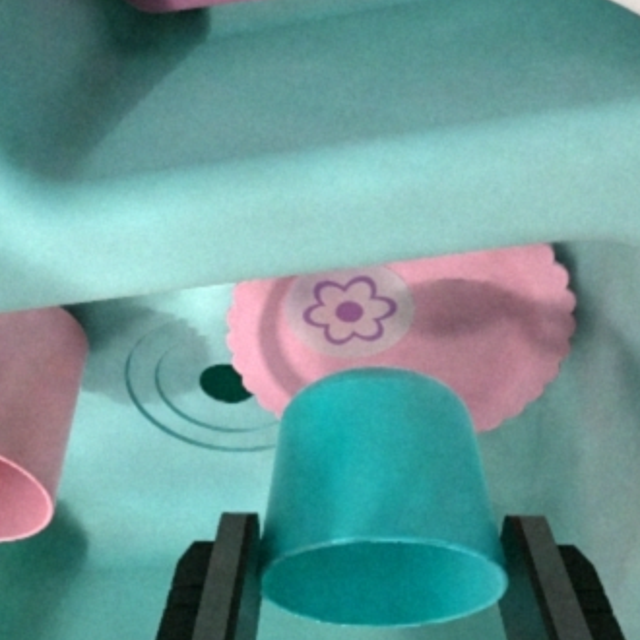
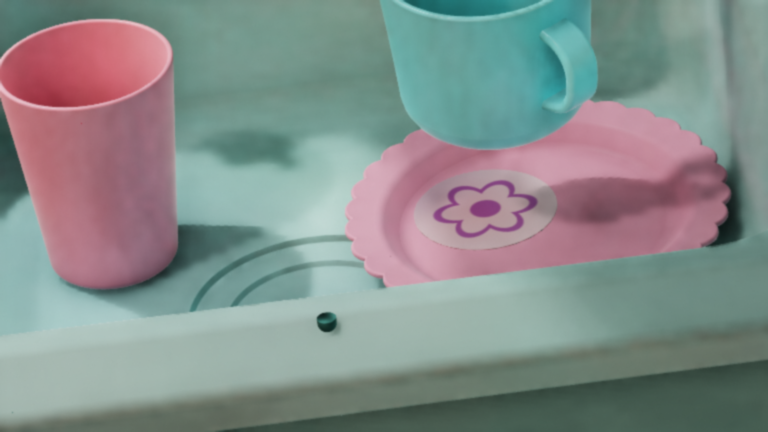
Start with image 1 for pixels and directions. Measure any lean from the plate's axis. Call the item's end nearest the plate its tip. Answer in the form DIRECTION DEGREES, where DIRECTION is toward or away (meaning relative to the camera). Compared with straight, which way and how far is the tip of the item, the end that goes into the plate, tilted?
toward 6.5

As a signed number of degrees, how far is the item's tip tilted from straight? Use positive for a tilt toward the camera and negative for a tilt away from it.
+6.5°

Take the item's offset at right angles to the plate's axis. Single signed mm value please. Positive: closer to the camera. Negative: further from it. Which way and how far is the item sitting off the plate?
4

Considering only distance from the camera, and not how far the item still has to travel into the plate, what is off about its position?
It is too close to the camera

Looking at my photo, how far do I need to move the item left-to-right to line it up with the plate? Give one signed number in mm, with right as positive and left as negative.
+5 mm

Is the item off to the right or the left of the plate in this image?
The left

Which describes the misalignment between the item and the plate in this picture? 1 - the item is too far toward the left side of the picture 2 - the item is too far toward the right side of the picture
1
